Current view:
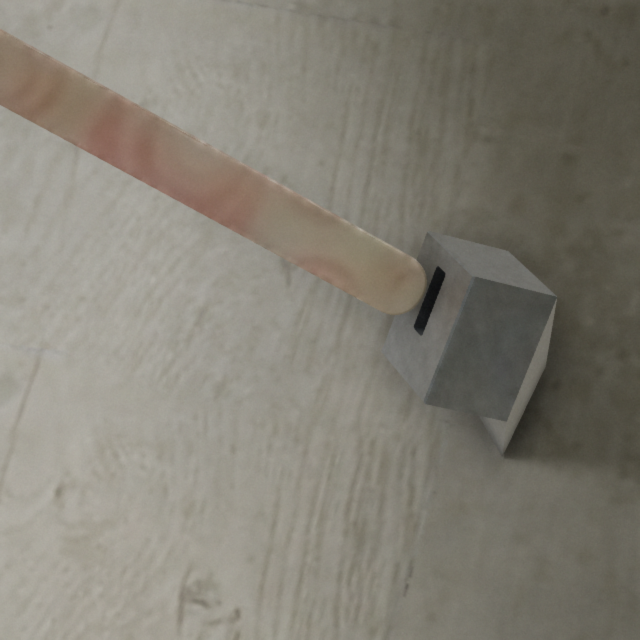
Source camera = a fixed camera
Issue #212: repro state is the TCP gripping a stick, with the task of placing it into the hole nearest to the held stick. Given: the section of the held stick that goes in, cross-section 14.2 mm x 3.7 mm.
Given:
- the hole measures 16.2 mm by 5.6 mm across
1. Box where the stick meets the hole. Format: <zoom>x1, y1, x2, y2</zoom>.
<zoom>230, 100, 510, 380</zoom>
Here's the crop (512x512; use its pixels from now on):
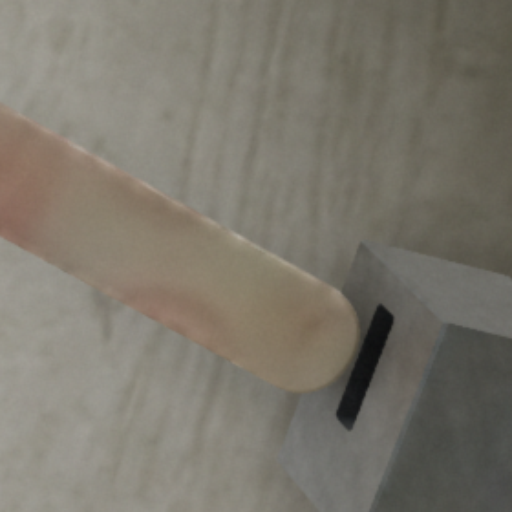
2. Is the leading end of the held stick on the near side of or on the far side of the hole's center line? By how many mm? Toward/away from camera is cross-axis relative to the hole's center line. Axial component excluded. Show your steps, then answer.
Leading end at (347,360), hole at (364,367)
Gap along the axis ≈ 2.7 mm
Pushed straight in, it lands at (365,364)
Its miss has a component of 0.4 px to the near side
Scale that way ≈ 3.58 px/mm
Offset = 0.4 / 3.58 = 0.1 mm
Answer: Near side, 0.1 mm
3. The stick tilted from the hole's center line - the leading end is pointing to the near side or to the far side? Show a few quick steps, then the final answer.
If it were straight, the stick would be seen about 63° from end-on
It's seen about 69° from end-on
Its rear end leans 69 - 63 = 6° to the far side, so its leading end points to the near side
Answer: Near side
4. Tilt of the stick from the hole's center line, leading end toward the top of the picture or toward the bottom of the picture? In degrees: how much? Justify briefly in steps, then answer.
Leading end at (347,360)
30 mm back along its center line: (149,251)
If it were straight, that would be at (135,309)
The difference has a component of 59.8 px toward the top of the picture
At about 8.09 px/mm, that's 59.8 / 8.09 = 7.4 mm
Its rear end leans asin(7.4 / 30) = 14° that way, so its leading end points toward the bottom of the picture
Answer: Down, 14°
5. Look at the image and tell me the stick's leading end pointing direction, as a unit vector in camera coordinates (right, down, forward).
[0.83, 0.45, 0.32]
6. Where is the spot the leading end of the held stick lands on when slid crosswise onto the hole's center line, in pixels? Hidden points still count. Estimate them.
(346,363)
